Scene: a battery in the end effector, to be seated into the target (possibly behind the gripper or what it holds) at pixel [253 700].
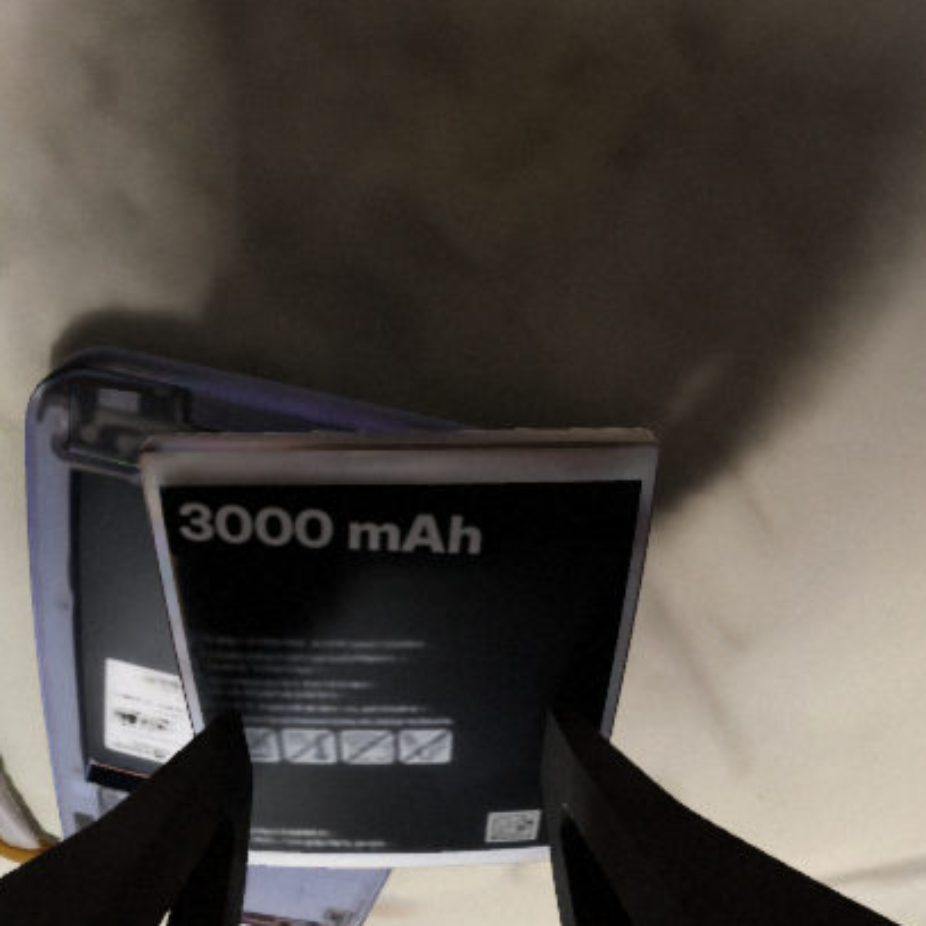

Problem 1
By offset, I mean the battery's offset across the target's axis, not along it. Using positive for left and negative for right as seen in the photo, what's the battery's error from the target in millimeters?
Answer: -23.2 mm
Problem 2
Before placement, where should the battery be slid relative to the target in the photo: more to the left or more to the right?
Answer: It should be slid more to the left.
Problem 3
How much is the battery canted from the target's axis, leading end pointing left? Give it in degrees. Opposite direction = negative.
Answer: -0.4
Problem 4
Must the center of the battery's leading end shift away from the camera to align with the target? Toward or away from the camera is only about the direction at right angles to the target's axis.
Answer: yes
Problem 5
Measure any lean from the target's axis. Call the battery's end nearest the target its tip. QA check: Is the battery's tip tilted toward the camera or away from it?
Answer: The tip is tilted 6.0° away from the camera.
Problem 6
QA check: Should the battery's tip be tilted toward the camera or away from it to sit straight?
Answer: The tip should be tilted 6.0° toward the camera.
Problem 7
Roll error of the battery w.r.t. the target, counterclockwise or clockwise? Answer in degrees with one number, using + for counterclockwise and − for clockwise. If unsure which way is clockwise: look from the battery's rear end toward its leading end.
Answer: 14.6
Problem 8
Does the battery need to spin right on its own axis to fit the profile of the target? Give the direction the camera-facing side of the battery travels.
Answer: yes
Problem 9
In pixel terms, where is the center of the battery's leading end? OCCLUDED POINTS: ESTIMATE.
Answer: (402, 685)
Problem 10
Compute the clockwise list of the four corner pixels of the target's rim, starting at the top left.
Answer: (67, 466), (510, 562), (386, 841), (82, 781)
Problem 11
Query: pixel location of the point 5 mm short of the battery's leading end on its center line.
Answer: (403, 708)
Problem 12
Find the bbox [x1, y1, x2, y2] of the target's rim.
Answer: [67, 466, 510, 841]
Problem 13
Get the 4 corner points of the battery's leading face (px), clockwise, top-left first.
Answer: (147, 432), (651, 426), (577, 837), (231, 842)
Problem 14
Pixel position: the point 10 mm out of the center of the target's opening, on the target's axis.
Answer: (244, 744)
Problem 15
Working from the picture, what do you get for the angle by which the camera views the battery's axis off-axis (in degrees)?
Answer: 40.9
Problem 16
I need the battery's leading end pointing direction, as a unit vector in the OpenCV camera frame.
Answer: [-0.02, -0.37, 0.93]
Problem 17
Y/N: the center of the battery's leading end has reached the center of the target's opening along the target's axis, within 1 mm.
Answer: no
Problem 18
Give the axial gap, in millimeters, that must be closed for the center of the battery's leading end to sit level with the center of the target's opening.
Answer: 11.9 mm
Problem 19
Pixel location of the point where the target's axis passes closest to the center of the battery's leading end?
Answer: (243, 752)
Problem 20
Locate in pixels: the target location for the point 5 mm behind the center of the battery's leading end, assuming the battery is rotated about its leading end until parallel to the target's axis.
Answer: (402, 711)
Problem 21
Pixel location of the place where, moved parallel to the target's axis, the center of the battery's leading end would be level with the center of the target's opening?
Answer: (402, 630)
